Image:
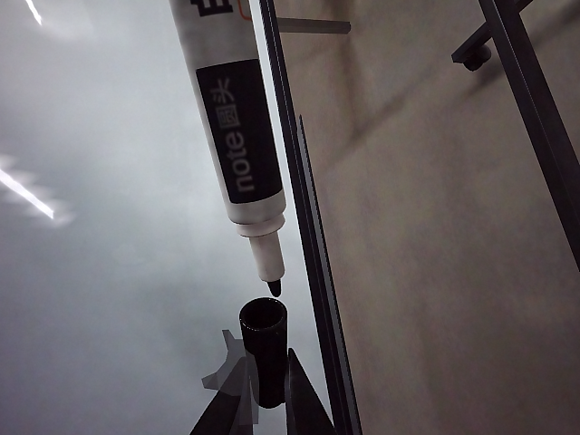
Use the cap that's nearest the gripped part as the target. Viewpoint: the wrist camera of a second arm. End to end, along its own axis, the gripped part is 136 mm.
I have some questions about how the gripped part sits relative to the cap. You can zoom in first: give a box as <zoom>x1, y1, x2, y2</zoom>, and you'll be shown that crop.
<zoom>190, 220, 340, 370</zoom>
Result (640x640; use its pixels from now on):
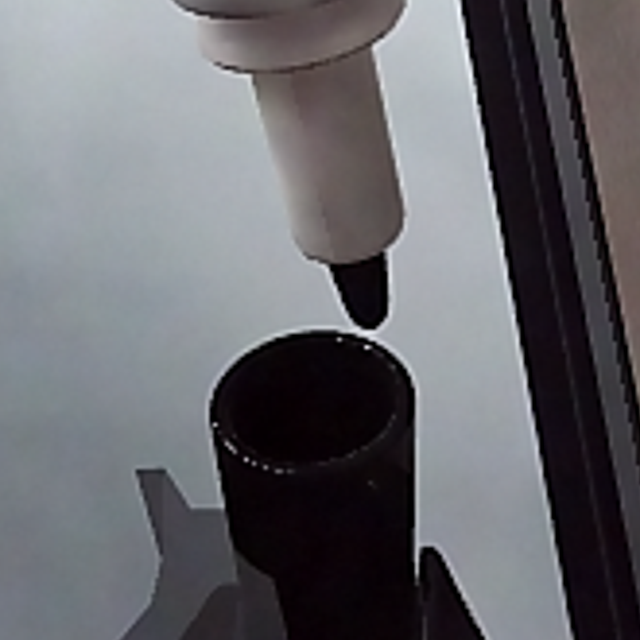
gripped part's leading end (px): [372, 325]
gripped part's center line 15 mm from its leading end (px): [327, 131]
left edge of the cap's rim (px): [227, 404]
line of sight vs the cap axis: 47 deg
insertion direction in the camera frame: [0.02, 0.89, 0.45]
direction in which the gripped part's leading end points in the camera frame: [0.17, 0.90, 0.40]
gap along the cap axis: 7.2 mm
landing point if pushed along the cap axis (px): [376, 407]
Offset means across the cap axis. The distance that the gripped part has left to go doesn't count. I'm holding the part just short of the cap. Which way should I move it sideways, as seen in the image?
Left.
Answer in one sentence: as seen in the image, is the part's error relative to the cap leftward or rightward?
Its error is rightward.
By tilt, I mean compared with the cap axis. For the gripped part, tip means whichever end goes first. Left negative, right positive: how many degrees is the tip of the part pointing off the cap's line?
8°
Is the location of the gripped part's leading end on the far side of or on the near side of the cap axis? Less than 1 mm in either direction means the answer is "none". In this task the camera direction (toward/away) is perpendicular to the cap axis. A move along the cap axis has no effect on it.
near side
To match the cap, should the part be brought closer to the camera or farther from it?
Farther
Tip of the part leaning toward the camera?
Yes
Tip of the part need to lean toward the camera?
No
